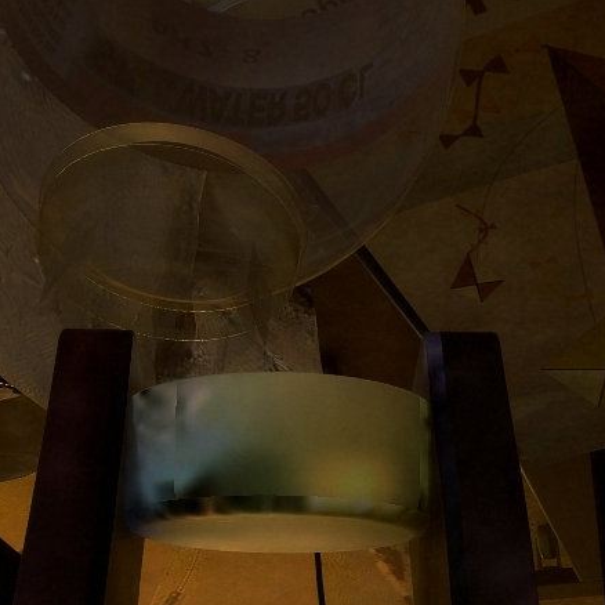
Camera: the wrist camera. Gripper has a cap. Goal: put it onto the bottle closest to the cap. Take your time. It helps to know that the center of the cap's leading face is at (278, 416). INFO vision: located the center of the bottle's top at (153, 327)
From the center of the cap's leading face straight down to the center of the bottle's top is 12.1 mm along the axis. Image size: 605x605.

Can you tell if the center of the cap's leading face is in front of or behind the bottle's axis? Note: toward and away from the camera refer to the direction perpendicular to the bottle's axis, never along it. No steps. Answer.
In front

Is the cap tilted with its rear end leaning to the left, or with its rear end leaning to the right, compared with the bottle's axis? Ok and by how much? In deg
Right, 7°

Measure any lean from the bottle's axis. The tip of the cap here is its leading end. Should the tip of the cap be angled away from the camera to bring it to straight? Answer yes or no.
yes

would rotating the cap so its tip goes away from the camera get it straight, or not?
yes

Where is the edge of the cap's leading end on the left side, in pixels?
(120, 409)

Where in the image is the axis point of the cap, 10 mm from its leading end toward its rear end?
(277, 524)

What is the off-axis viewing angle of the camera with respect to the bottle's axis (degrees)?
55°

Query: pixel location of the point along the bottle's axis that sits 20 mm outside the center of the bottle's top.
(116, 501)

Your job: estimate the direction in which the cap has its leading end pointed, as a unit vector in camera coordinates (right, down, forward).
[0.01, -0.94, 0.33]

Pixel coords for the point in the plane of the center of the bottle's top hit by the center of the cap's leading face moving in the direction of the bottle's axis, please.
(290, 312)
